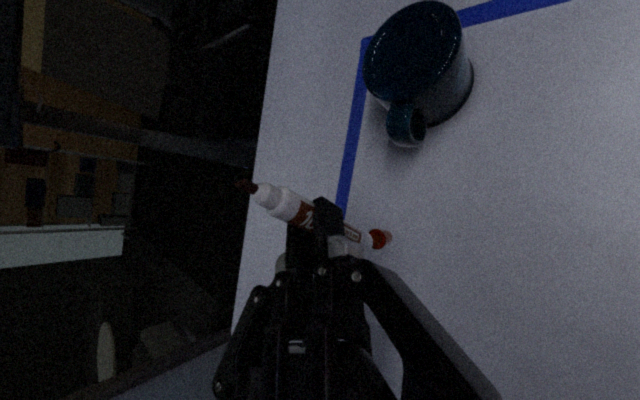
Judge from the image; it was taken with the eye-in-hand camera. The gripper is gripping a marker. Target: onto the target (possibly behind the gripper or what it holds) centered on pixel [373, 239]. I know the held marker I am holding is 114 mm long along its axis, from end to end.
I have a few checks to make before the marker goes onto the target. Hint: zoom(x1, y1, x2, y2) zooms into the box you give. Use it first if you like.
zoom(310, 200, 410, 300)
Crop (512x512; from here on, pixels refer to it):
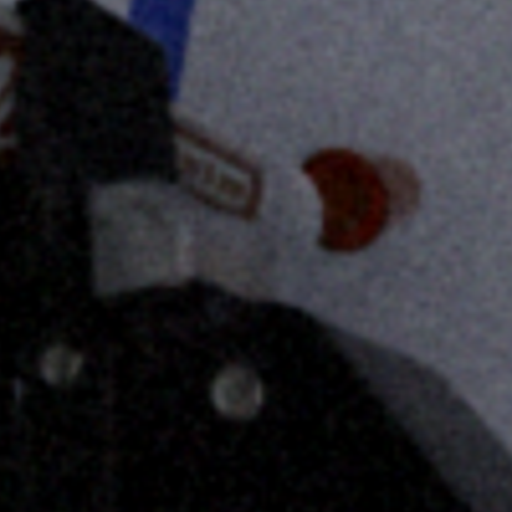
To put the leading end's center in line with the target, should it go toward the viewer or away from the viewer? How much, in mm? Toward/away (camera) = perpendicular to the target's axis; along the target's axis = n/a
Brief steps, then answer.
Leading end at (271, 220), target at (324, 203)
Gap along the axis ≈ 28.2 mm
Pushed straight on, it lands at (346, 204)
Its miss has a component of 21.2 px toward the viewer
Scale that way ≈ 5.25 px/mm
Offset = 21.2 / 5.25 = 4.0 mm
Answer: Away, 4.0 mm
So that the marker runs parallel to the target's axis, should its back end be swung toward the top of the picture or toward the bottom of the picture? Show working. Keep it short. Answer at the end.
Leading end at (271, 220)
50 mm back along its center line: (71, 121)
If it were straight, that would be at (80, 261)
The difference has a component of 139.3 px toward the top of the picture
At about 8.13 px/mm, that's 139.3 / 8.13 = 17.1 mm
Its back end leans asin(17.1 / 50) = 20° that way, so its leading end points toward the bottom of the picture
Answer: Down
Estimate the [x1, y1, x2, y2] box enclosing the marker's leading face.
[221, 164, 323, 278]
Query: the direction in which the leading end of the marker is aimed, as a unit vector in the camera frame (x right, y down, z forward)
[0.63, 0.38, 0.68]
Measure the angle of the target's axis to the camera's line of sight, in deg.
26°
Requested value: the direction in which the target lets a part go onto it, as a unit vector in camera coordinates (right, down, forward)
[0.61, 0.05, 0.79]
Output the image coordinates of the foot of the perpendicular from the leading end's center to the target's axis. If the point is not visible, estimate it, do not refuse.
(247, 218)
